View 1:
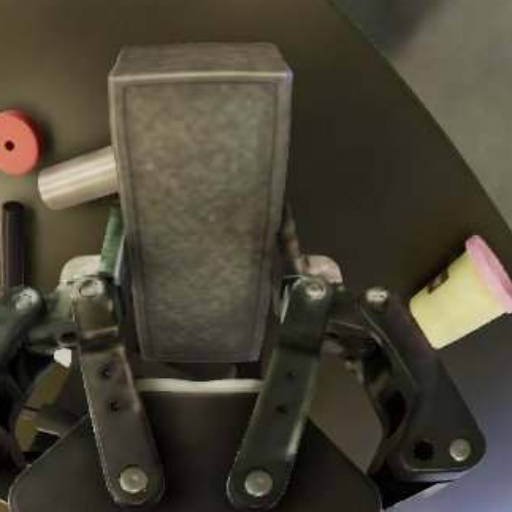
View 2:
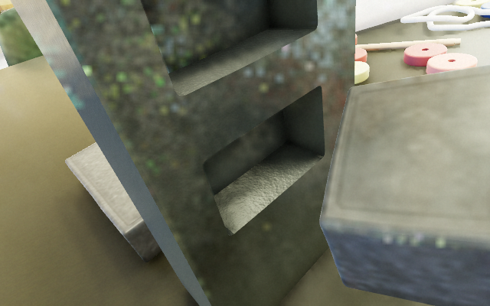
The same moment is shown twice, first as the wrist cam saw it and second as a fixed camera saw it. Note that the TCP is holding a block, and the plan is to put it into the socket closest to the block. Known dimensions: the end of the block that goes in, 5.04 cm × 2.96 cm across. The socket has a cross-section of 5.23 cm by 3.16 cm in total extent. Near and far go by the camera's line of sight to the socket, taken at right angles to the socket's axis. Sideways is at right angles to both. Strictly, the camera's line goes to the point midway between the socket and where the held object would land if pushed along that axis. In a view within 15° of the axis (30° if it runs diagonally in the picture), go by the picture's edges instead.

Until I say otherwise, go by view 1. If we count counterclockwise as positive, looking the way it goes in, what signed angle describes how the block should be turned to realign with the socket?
-10.3°
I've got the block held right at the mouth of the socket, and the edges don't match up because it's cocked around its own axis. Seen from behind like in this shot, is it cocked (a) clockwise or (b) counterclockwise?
b
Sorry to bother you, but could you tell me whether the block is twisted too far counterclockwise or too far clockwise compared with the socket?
Counterclockwise
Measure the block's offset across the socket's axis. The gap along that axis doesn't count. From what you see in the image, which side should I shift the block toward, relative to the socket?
The right
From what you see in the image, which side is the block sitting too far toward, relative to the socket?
The left
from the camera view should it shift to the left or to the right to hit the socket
to the right
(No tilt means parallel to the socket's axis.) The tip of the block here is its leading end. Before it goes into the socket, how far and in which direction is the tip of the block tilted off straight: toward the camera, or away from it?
15.5° away from the camera
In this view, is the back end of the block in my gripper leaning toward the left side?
Yes
